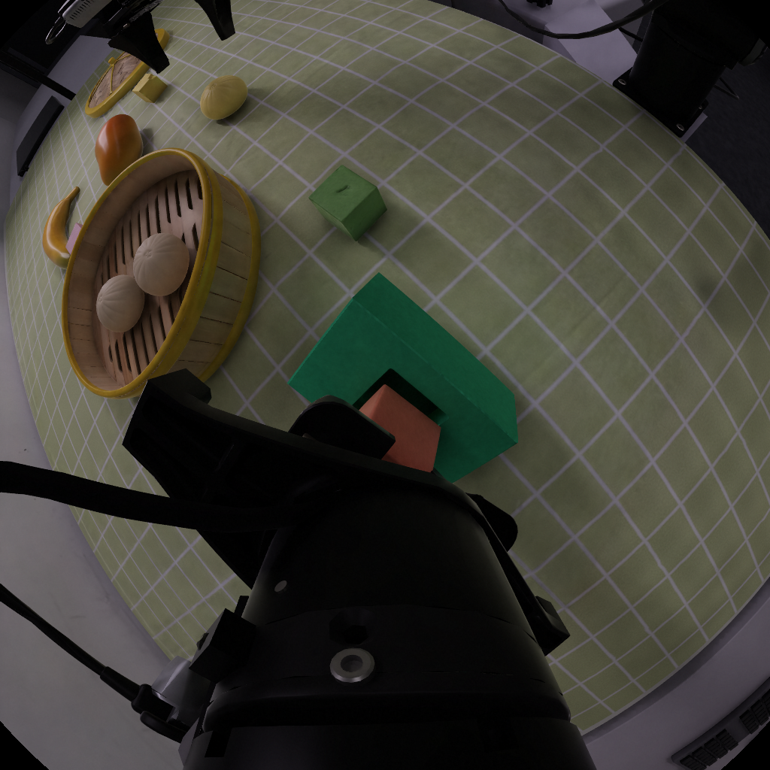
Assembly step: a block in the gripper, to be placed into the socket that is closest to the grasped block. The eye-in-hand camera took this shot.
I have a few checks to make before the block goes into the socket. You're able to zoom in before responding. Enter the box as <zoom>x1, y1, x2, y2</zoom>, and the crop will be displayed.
<zoom>300, 310, 500, 510</zoom>
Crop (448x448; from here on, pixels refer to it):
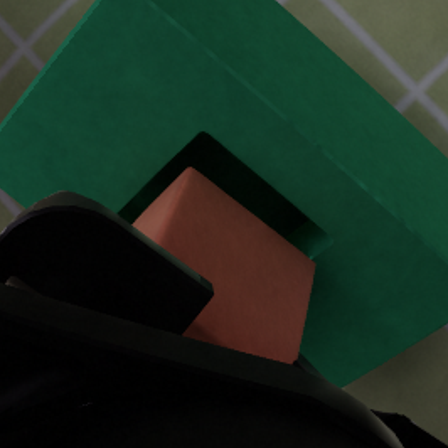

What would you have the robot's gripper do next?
Move the block 6.8 mm toward the camera. Then push it straight in.

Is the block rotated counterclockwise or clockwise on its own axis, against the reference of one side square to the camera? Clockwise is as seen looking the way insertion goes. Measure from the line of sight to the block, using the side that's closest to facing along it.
clockwise
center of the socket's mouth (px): (214, 235)
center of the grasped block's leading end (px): (205, 261)
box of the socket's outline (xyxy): [100, 128, 336, 324]
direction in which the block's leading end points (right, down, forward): [0.25, -0.53, 0.81]
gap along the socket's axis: 1.1 mm
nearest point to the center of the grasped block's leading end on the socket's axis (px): (213, 238)
